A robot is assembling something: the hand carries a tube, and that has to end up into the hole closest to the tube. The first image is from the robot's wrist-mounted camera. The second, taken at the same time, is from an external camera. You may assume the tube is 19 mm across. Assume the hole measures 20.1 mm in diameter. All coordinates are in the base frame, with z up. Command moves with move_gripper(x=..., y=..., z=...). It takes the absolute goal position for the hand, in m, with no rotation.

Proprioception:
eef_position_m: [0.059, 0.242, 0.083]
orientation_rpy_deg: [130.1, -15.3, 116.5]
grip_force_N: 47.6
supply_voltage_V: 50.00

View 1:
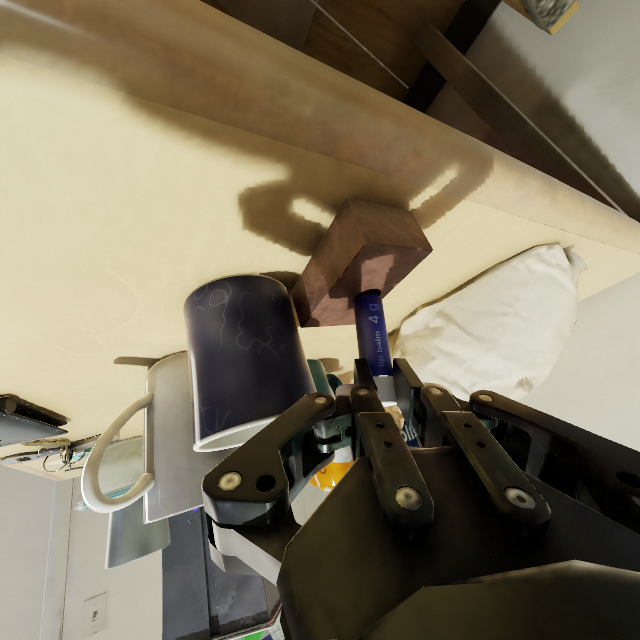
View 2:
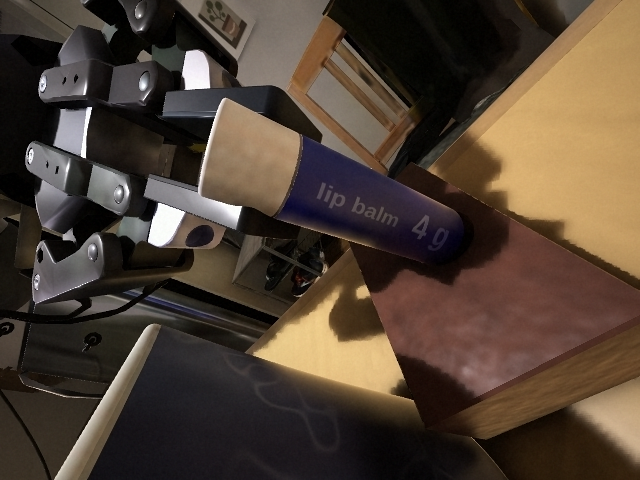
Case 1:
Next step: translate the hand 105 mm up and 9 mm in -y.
move_gripper(x=0.059, y=0.233, z=0.188)
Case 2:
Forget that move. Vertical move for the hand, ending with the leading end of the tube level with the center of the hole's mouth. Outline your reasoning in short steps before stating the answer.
Now at [0.059, 0.242, 0.083]
Move by [0.000, 0.000, -0.003]
x: 0.059 + 0.000 = 0.059
y: 0.242 + 0.000 = 0.242
z: 0.083 - 0.003 = 0.080
So: move_gripper(x=0.059, y=0.242, z=0.080)
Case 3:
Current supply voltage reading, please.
50.00 V
